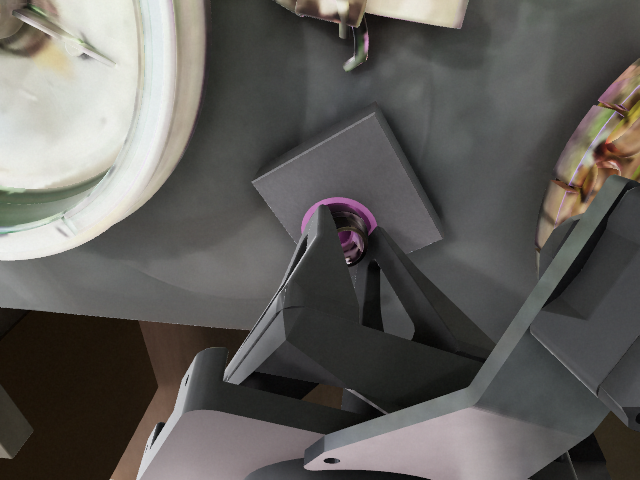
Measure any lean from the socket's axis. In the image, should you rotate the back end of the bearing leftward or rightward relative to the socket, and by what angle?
Leftward, 15°

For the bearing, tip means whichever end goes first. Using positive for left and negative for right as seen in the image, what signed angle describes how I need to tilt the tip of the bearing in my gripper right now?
-15°

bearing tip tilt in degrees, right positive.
-15

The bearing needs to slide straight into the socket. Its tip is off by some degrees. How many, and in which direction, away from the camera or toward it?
12 degrees, away from the camera.

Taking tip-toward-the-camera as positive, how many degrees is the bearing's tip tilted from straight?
-12 degrees

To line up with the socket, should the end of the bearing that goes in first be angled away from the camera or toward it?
toward

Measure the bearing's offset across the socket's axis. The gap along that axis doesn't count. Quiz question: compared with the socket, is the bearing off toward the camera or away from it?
Toward it

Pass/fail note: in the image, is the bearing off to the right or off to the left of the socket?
Off to the left

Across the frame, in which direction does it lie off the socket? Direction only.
left
